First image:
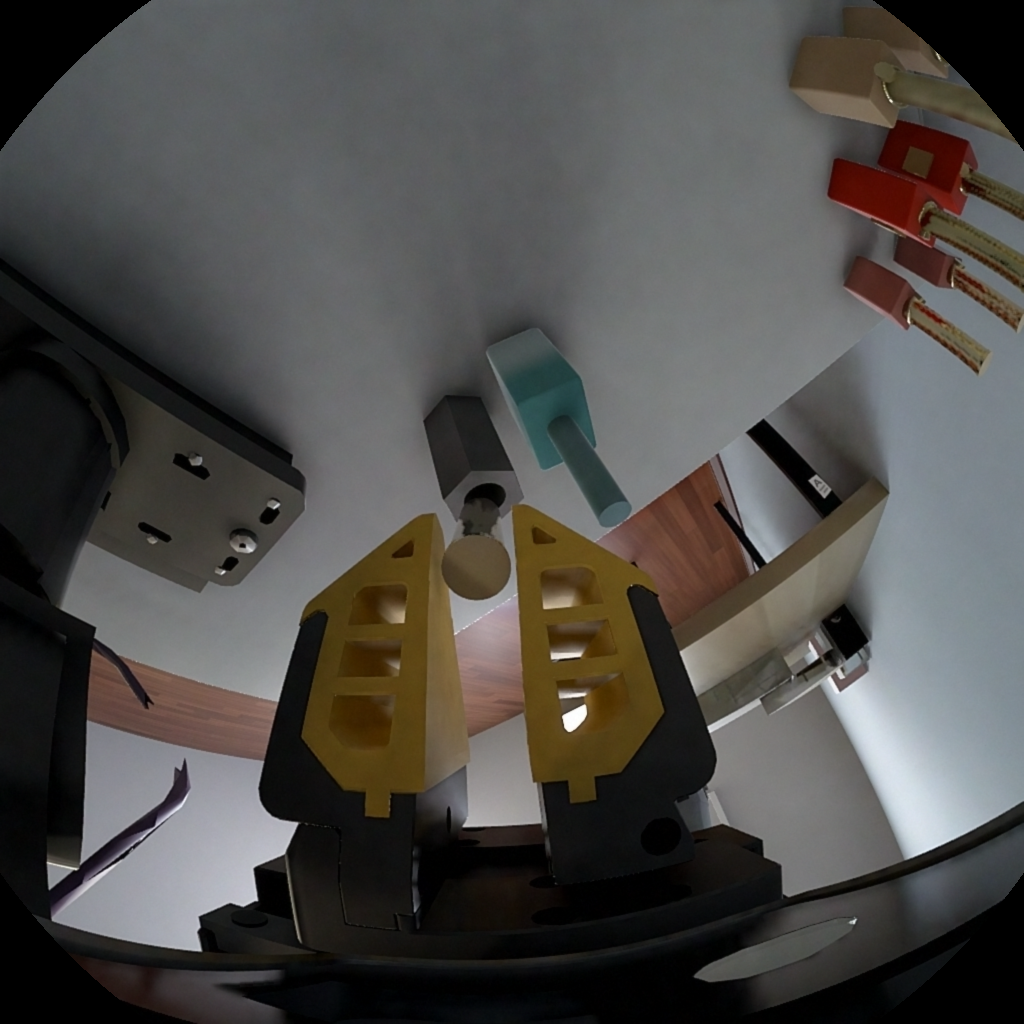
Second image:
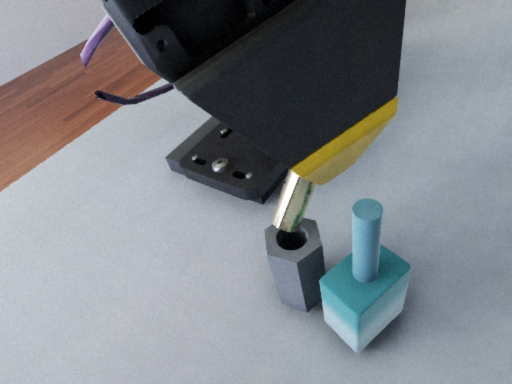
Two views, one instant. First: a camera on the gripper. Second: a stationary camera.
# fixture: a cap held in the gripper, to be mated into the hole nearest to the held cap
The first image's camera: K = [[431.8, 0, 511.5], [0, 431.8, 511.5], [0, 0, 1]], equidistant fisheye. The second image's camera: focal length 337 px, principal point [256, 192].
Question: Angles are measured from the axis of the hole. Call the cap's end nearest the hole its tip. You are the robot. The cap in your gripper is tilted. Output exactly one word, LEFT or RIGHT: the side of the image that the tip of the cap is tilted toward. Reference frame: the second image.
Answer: LEFT

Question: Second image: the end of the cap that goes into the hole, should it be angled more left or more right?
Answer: right

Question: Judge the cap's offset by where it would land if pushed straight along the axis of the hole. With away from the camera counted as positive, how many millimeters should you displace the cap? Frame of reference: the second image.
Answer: -2.8 mm

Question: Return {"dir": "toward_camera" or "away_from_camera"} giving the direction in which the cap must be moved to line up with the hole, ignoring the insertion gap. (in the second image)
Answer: {"dir": "toward_camera"}

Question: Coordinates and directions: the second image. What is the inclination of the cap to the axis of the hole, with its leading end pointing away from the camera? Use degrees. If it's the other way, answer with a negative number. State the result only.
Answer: -21
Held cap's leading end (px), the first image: [480, 517]
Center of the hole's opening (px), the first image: [485, 499]
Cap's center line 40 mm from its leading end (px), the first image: [476, 561]
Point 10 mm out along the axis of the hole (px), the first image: [493, 521]
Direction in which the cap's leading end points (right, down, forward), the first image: [-0.05, -0.23, 0.97]
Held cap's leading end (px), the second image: [284, 224]
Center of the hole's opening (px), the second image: [291, 237]
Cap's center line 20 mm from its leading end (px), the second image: [301, 182]
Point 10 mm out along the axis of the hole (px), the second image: [288, 222]
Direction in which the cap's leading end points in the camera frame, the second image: [-0.30, 0.88, 0.37]
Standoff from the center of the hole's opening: 6.1 mm
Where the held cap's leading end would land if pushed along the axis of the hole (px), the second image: [286, 232]
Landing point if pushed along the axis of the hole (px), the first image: [475, 503]
